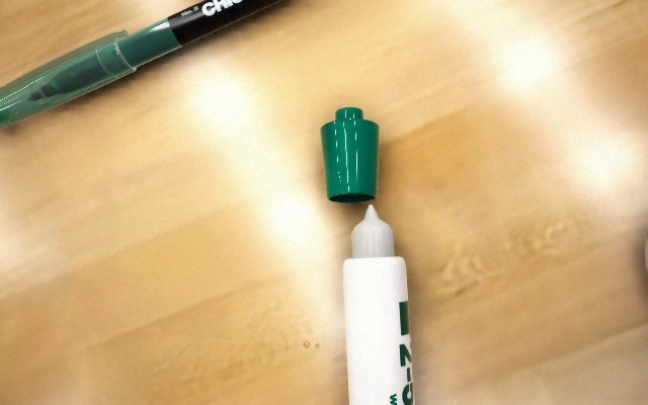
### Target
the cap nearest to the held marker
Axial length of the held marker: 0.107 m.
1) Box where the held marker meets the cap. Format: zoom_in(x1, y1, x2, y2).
zoom_in(260, 90, 530, 360)
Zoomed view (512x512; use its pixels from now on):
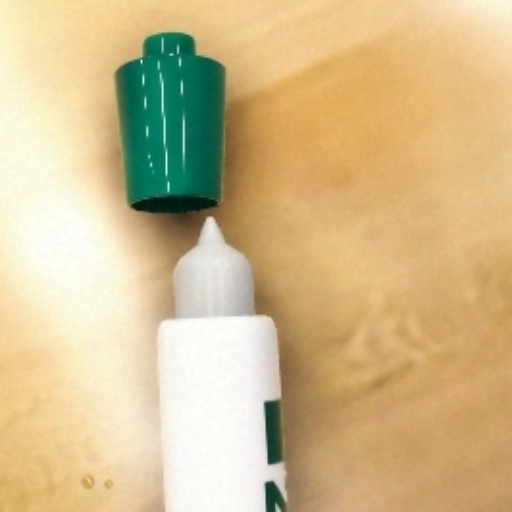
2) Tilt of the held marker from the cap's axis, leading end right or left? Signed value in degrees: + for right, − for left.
-1
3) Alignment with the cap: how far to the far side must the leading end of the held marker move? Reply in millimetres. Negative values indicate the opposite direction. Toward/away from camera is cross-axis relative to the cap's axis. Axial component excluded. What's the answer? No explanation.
+5.9
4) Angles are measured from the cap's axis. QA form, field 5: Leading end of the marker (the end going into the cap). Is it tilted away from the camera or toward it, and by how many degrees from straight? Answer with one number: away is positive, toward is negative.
-4°
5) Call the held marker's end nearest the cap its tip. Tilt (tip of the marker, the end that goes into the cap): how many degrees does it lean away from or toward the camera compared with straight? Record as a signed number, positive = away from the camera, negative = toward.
-4°
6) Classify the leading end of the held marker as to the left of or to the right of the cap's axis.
Right
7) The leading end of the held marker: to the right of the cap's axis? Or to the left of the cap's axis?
Right
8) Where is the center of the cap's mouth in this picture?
[174, 204]
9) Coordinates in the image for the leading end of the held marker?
[210, 217]
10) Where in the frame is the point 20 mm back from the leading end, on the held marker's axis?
[217, 351]
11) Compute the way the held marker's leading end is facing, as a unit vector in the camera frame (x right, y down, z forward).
[-0.04, -0.99, 0.13]
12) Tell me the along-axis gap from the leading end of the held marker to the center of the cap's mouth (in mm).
3.4
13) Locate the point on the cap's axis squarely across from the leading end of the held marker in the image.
[175, 225]
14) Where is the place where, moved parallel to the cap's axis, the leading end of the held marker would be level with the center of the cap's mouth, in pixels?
[209, 195]
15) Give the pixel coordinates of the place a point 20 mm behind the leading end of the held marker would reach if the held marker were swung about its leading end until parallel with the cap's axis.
[215, 351]
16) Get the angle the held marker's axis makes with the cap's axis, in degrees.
4
